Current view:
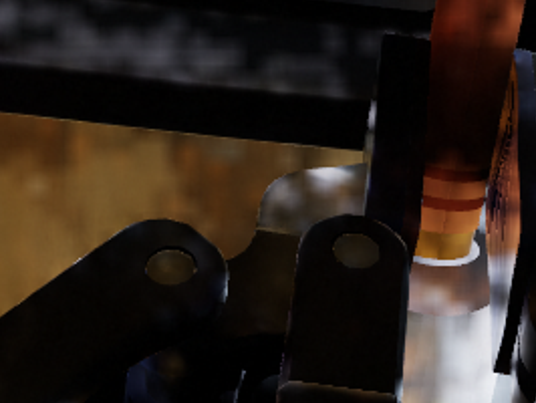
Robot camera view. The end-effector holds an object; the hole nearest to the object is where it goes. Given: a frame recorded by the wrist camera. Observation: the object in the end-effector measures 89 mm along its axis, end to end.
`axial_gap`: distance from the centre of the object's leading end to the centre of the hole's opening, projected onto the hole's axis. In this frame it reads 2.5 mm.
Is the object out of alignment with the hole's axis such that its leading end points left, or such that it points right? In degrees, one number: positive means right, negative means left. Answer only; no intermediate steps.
0

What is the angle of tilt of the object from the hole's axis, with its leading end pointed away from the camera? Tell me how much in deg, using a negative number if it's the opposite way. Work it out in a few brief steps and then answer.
Leading end at (432, 248)
30 mm back along its center line: (467, 70)
If it were straight, that would be at (463, 83)
The difference has a component of 14.3 px away from the camera
At about 4.72 px/mm, that's 14.3 / 4.72 = 3.0 mm
Its back end leans asin(3.0 / 30) = 6° that way, so its leading end points toward the camera
Answer: -6

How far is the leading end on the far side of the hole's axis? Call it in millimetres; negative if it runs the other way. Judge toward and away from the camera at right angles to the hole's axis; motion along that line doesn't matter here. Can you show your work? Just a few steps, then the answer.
Leading end at (432, 248), hole at (432, 245)
Gap along the axis ≈ 2.5 mm
Pushed straight in, it lands at (429, 261)
Its miss has a component of 16.7 px toward the camera
Scale that way ≈ 5.16 px/mm
Offset = 16.7 / 5.16 = 3.2 mm
Answer: -3.2
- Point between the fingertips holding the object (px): (459, 102)
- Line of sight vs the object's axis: 51 degrees
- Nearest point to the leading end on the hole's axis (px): (435, 232)
